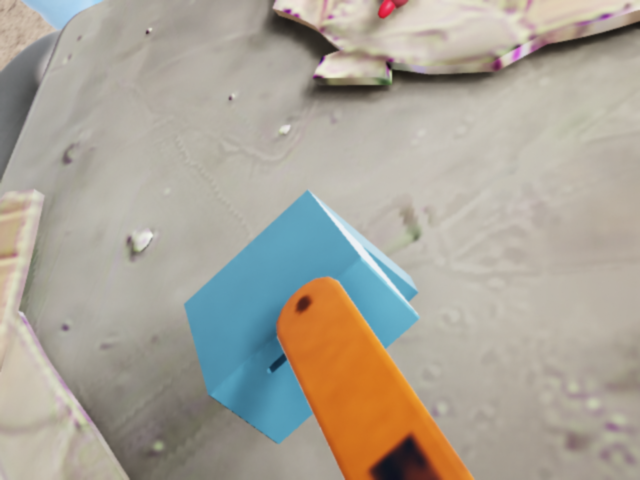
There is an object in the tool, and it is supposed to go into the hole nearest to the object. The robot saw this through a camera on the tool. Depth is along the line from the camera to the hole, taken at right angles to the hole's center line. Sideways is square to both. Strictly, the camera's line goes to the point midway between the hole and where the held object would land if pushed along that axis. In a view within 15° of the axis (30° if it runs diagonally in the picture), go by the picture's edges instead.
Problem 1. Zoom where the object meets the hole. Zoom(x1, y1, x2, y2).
zoom(120, 100, 480, 460)
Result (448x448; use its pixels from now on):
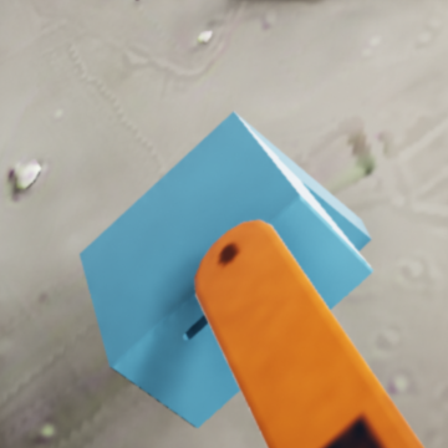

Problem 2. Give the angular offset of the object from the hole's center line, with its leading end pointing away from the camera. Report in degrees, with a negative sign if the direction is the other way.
-1

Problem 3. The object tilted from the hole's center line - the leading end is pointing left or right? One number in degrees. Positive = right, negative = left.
0

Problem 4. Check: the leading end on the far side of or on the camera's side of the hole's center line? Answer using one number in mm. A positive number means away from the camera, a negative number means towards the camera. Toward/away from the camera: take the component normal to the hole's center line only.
-12.2

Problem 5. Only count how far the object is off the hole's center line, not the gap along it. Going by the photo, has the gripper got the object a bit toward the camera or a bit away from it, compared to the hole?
A bit toward the camera, 12.2 mm.
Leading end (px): (220, 238)
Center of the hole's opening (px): (220, 306)
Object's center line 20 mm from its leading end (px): (264, 316)
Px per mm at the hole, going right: 6.4
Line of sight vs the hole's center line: 38°
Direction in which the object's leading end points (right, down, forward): [-0.31, -0.44, 0.85]
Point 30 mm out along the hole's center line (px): (285, 438)
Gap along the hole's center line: 1.6 mm
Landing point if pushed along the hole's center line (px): (218, 233)
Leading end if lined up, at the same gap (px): (223, 311)
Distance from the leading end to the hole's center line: 13.1 mm
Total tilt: 1°
